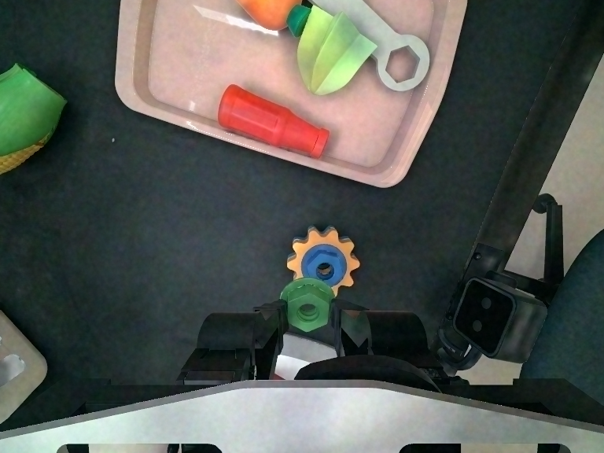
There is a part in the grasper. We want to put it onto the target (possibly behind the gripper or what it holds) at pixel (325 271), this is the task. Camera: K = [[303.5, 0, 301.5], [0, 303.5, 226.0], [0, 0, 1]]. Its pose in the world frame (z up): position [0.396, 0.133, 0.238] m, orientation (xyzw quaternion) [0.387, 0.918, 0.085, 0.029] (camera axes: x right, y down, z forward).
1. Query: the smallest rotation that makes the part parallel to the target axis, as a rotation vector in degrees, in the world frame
[7, -8, 0]

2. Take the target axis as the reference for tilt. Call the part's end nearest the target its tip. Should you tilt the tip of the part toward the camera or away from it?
away

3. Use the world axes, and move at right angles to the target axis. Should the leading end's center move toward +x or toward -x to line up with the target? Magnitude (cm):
-x, 1.56 cm

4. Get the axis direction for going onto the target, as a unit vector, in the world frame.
[0.00, 0.00, -1.00]

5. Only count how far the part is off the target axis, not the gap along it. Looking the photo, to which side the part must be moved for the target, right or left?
Right

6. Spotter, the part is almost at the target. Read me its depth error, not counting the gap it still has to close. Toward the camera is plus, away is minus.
-6.4 mm

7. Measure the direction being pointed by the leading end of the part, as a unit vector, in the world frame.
[-0.13, -0.12, -0.98]

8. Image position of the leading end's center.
(307, 300)

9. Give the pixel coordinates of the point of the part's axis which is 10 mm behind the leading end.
(308, 310)

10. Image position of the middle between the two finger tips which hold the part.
(309, 310)

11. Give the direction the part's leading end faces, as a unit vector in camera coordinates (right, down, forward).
[-0.01, -0.35, 0.94]

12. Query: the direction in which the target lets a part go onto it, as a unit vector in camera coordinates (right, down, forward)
[-0.01, -0.18, 0.98]

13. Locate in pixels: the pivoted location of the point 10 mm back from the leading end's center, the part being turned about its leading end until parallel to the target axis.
(308, 308)

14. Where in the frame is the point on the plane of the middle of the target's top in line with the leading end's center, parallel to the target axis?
(306, 283)
